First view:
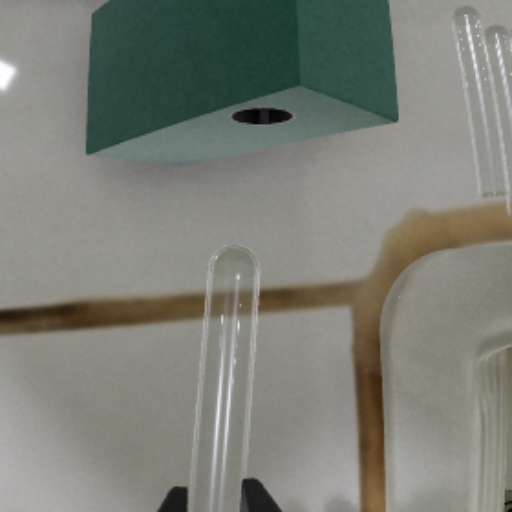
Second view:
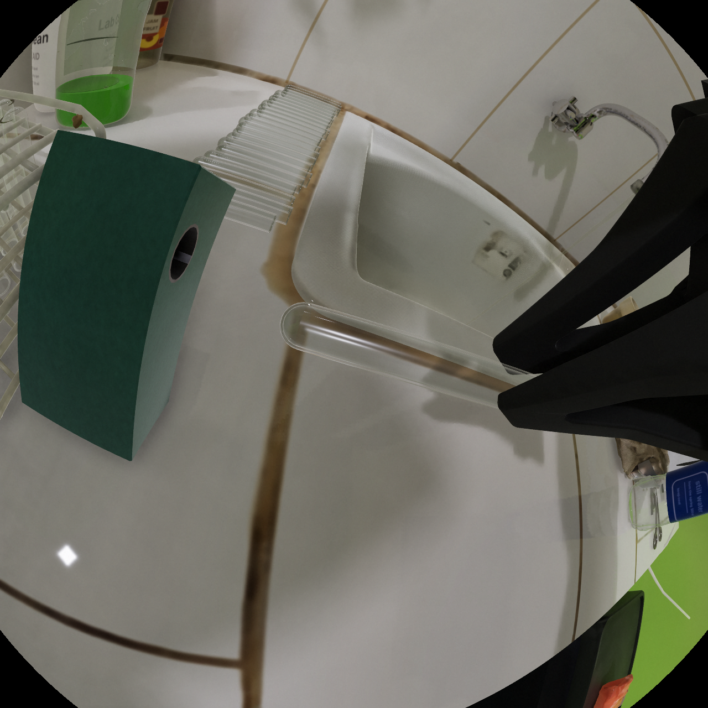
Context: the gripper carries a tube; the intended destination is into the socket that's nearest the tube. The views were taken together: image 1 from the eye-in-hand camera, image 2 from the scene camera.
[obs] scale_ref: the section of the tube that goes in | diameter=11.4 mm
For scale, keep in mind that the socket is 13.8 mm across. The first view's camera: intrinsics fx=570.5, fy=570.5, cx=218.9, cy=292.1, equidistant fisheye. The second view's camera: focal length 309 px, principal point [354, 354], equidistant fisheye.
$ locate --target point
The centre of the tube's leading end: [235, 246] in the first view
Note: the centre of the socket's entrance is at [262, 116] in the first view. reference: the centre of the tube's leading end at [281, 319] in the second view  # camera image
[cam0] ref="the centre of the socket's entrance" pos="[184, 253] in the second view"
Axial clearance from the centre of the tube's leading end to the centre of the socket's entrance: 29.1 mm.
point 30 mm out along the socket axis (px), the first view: [264, 249]
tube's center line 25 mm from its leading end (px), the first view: [227, 357]
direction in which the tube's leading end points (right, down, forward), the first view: [0.08, -0.96, 0.28]
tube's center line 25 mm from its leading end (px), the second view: [383, 349]
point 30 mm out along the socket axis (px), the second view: [294, 297]
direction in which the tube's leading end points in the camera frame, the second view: [-0.96, -0.29, 0.01]
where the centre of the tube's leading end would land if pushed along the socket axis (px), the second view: [172, 276]
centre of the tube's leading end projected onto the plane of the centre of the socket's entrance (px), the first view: [234, 118]
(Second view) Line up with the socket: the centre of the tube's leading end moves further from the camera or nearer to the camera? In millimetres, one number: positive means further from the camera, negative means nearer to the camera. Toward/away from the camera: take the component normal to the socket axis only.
2.0
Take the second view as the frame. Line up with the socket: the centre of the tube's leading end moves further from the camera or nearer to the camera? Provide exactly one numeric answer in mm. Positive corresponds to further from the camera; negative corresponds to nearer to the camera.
2.0
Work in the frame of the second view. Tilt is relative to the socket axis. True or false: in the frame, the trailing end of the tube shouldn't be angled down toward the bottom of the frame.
False
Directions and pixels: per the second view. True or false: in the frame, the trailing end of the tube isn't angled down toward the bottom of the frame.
True
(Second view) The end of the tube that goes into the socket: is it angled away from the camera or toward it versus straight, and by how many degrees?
Away from the camera, 17.6°
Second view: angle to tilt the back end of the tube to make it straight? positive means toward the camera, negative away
-17.6°
